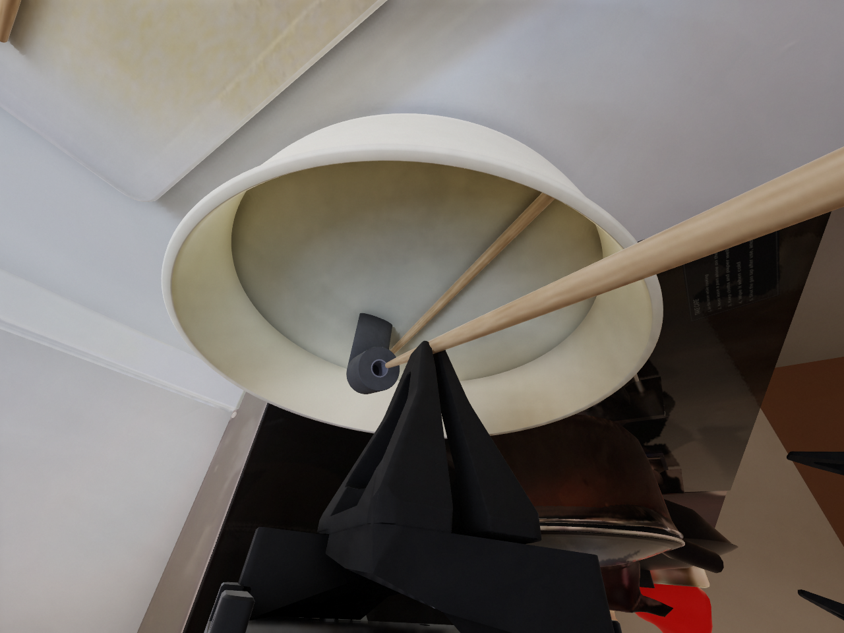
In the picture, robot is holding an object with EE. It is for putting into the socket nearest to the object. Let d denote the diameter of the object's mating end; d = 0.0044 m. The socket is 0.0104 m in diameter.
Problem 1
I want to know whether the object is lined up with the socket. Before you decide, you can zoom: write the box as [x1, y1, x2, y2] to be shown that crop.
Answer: [340, 330, 440, 430]
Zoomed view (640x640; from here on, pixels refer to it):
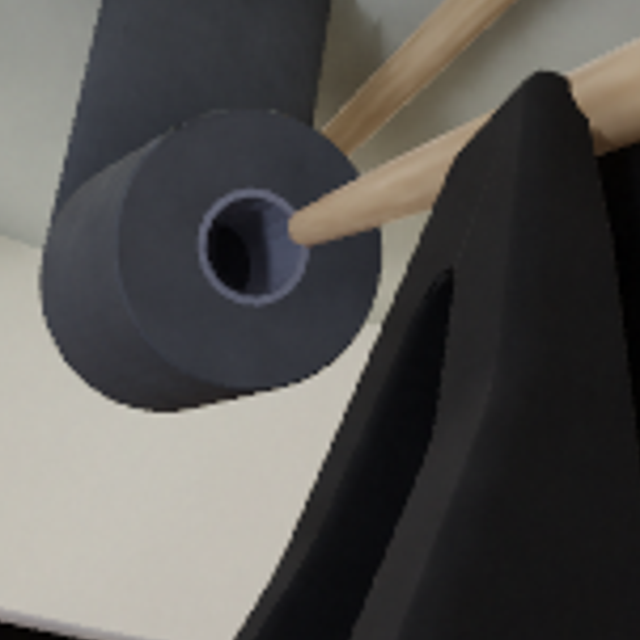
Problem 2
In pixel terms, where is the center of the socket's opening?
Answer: [253, 246]
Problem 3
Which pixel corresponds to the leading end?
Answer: [301, 229]
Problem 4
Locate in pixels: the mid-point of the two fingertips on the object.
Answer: [560, 128]
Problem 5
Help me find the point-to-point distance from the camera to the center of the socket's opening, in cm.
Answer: 22.1 cm
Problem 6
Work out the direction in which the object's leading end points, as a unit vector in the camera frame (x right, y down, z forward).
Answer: [-0.40, 0.26, 0.88]
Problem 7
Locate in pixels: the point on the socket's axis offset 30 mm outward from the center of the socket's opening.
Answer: [369, 199]
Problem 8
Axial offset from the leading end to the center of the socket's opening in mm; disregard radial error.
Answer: 12.5 mm
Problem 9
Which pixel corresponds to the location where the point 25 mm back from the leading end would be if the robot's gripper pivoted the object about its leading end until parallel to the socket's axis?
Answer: [407, 187]
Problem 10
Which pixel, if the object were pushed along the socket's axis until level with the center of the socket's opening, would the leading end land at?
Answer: [256, 247]
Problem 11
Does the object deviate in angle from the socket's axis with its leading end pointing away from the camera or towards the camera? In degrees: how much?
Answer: 4° away
